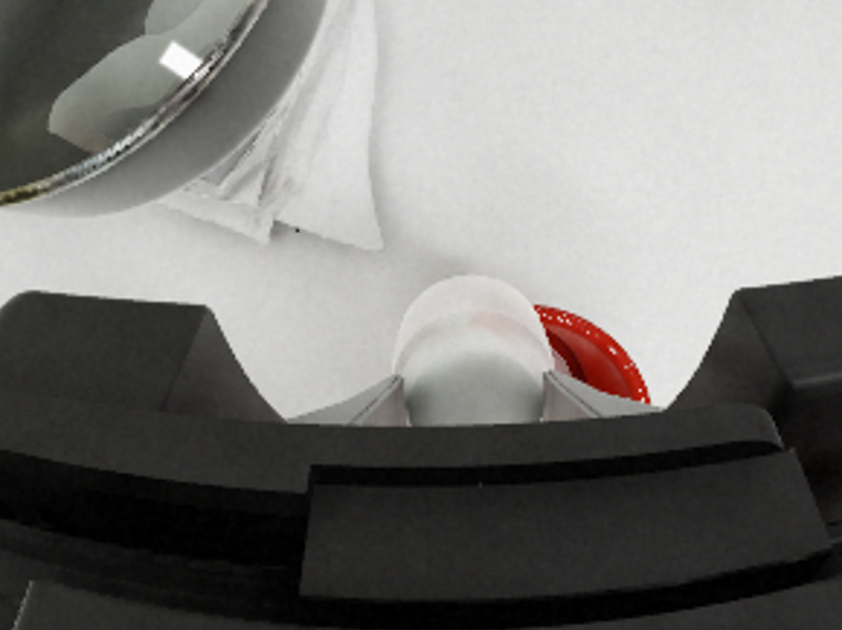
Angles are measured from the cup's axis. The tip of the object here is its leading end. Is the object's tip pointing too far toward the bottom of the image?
No

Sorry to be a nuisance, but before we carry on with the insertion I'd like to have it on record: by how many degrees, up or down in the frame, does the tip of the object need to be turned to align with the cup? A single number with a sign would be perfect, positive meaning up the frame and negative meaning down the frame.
-12°

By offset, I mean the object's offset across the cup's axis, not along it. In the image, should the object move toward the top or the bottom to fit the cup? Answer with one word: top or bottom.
bottom

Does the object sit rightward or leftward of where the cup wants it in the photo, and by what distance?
Leftward, 18 mm
